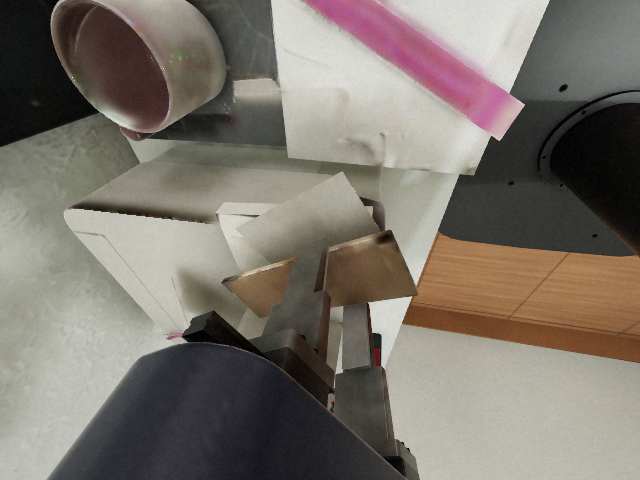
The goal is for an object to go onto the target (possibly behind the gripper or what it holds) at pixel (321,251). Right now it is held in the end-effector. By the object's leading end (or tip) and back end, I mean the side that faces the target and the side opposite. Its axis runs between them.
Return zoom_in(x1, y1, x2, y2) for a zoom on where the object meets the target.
zoom_in(170, 60, 470, 360)
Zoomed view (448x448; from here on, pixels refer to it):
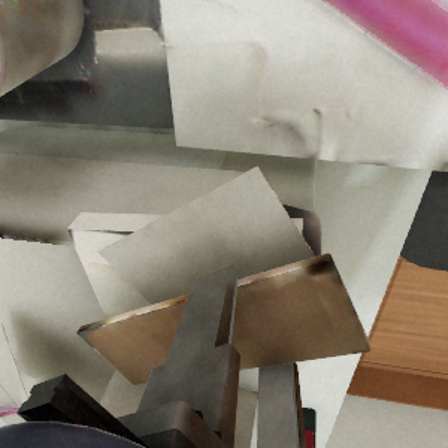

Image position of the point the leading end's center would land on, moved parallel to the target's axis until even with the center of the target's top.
(220, 298)

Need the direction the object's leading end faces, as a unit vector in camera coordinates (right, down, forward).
[0.20, -0.61, 0.76]

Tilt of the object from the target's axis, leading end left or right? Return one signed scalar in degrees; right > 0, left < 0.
+1

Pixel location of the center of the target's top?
(225, 286)

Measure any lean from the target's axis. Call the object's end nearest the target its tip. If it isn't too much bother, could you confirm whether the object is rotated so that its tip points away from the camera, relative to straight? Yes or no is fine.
Yes

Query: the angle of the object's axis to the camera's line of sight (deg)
50

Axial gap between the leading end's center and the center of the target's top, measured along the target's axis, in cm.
2.40 cm

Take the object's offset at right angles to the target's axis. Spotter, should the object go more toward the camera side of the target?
Yes

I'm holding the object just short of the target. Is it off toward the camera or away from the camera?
It's off away from the camera.

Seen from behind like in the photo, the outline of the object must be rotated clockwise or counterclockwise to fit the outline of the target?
counterclockwise

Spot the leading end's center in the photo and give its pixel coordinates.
(210, 332)
